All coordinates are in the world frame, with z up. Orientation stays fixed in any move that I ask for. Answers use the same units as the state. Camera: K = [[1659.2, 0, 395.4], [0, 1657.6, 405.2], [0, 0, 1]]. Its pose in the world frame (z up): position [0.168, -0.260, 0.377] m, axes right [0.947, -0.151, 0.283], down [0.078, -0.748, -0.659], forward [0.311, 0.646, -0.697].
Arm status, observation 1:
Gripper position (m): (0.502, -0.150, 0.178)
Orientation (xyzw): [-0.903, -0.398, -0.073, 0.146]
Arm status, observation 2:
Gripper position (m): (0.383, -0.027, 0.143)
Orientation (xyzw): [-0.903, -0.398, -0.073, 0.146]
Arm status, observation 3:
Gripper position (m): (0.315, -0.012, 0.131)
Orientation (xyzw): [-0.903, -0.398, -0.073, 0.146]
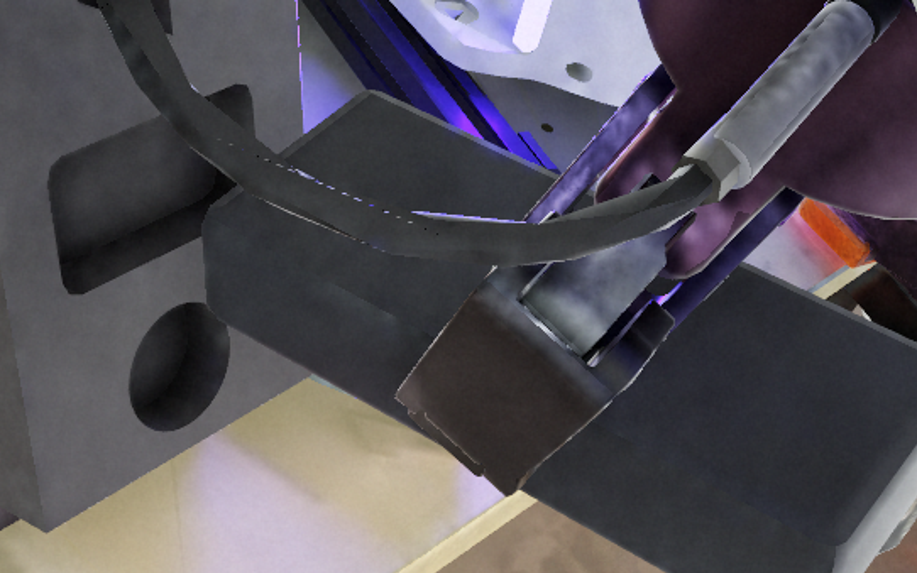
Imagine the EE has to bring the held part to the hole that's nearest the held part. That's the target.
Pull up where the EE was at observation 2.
(0.383, -0.027, 0.143)
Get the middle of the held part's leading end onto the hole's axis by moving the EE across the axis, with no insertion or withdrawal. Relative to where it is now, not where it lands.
(-0.008, -0.008, -0.003)
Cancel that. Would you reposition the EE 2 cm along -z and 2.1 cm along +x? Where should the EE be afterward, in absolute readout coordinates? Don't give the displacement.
(0.336, -0.012, 0.111)
